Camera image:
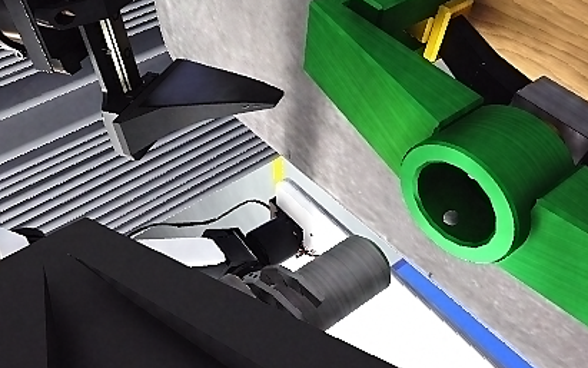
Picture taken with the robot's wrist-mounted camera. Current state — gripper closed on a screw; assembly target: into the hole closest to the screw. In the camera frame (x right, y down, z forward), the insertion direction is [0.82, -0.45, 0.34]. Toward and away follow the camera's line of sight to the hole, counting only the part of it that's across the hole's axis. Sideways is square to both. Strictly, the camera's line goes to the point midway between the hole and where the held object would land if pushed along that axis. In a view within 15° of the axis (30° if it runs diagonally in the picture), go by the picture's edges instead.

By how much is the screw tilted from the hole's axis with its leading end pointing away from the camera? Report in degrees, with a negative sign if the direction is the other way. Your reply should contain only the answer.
-1
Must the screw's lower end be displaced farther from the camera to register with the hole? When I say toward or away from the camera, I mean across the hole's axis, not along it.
Yes
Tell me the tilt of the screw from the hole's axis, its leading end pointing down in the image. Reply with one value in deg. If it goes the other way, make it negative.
+1
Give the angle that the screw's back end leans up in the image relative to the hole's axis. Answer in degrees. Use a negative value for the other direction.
+1
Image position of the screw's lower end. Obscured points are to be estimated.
(373, 257)
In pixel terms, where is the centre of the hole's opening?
(451, 204)
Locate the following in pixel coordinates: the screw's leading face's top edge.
(355, 232)
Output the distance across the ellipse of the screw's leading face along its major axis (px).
64 px
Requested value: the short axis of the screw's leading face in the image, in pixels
28 px
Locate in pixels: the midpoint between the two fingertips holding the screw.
(130, 361)
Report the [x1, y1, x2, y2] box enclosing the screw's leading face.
[352, 230, 396, 284]
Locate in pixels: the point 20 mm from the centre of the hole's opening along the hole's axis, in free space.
(384, 250)
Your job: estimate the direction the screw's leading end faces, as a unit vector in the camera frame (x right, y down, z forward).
[0.83, -0.45, 0.32]
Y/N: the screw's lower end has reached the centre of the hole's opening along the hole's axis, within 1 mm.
No
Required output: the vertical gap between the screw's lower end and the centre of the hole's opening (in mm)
25 mm
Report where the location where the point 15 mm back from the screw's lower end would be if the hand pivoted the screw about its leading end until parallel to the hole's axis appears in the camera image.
(314, 298)
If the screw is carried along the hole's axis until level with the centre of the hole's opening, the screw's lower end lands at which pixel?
(458, 199)
